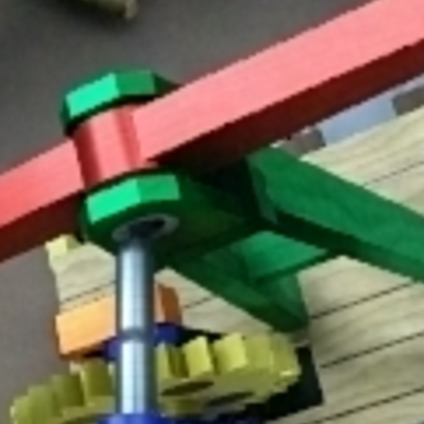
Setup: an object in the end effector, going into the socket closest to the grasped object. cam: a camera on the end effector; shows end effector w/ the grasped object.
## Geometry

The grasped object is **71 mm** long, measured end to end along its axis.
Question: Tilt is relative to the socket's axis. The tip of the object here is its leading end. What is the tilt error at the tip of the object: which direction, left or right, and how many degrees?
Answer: Right, 10.5°
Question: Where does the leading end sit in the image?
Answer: (134, 241)
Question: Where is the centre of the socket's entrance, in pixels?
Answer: (145, 228)
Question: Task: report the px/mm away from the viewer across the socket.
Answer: 1.9
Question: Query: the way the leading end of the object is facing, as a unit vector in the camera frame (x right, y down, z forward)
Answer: [-0.04, -0.85, 0.53]
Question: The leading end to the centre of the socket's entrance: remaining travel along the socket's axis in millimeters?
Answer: 1.5 mm
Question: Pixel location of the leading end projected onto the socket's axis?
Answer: (147, 235)
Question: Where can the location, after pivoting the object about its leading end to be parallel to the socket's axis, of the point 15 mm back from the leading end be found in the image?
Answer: (152, 323)
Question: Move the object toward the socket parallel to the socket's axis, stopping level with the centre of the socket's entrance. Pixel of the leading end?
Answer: (133, 234)
